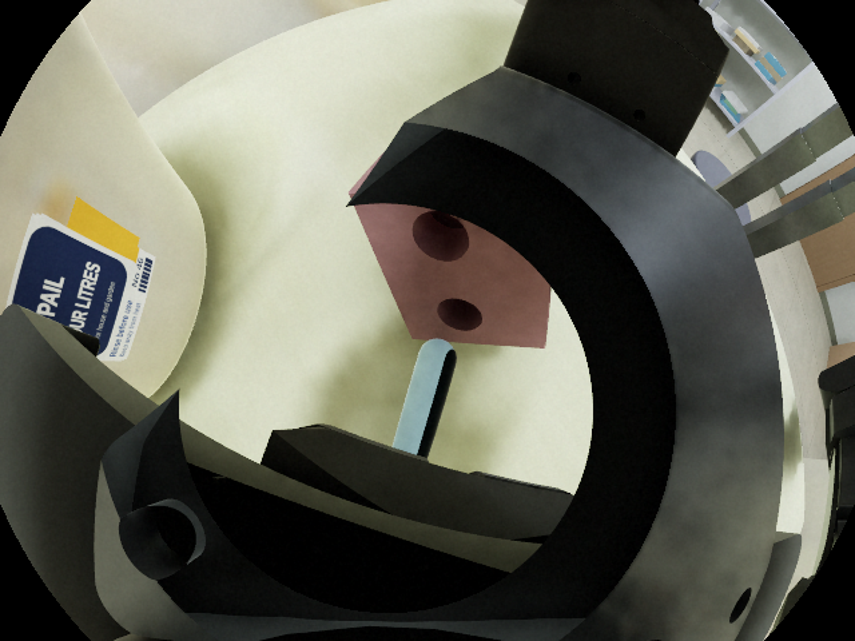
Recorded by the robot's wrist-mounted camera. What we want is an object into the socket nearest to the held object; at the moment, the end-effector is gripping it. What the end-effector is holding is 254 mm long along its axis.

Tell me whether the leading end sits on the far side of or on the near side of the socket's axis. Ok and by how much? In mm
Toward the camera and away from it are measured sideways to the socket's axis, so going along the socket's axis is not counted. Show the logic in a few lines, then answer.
Leading end at (442, 341), socket at (459, 315)
Gap along the axis ≈ 7.6 mm
Pushed straight in, it lands at (446, 324)
Its miss has a component of 12.2 px to the far side
Scale that way ≈ 1.65 px/mm
Offset = 12.2 / 1.65 = 7.4 mm
Answer: far side, 7.4 mm

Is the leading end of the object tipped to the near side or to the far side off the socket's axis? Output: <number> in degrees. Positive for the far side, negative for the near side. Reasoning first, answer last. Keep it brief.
If it were straight, the object would be seen about 58° from end-on
It's seen about 65° from end-on
Its back end leans 65 - 58 = 7° to the far side, so its leading end points to the near side
Answer: -7
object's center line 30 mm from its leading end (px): (417, 421)
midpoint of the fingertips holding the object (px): (384, 516)
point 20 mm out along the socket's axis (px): (447, 363)
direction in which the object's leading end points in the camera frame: [0.28, -0.84, 0.46]
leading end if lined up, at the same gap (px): (455, 332)
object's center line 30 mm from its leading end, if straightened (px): (420, 418)
